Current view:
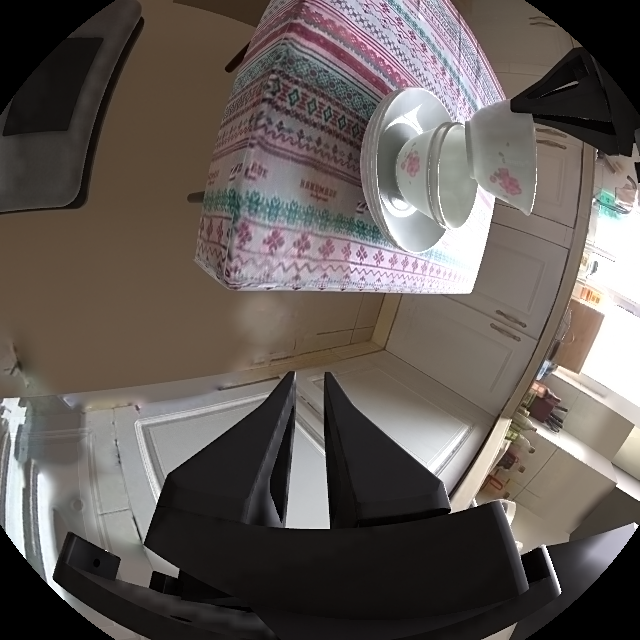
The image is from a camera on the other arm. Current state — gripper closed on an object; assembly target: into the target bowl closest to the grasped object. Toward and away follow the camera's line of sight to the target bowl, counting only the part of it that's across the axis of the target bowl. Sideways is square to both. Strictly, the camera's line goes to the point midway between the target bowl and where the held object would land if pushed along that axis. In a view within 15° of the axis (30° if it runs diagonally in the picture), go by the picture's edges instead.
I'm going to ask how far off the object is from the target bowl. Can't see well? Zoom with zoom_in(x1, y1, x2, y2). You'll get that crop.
zoom_in(360, 0, 640, 280)
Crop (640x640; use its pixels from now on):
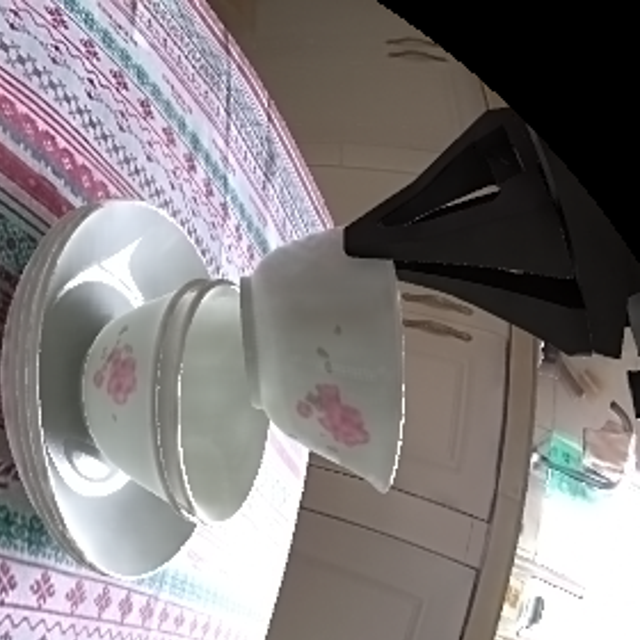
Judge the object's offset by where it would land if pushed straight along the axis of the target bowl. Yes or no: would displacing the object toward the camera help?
No
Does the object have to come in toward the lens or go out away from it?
out
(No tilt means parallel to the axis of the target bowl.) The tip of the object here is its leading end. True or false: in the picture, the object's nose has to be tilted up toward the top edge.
True
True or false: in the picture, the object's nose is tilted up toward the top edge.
False
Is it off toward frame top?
Yes
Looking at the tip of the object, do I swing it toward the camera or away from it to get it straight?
Away
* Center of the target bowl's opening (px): [232, 405]
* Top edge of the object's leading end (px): [242, 276]
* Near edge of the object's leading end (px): [242, 335]
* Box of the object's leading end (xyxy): [239, 275, 256, 407]
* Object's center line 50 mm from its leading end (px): [374, 352]
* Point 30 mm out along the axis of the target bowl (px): [299, 417]
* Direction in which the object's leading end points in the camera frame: [-0.79, -0.21, 0.57]
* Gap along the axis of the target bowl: 11.3 mm
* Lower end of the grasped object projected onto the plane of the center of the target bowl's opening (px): [223, 339]
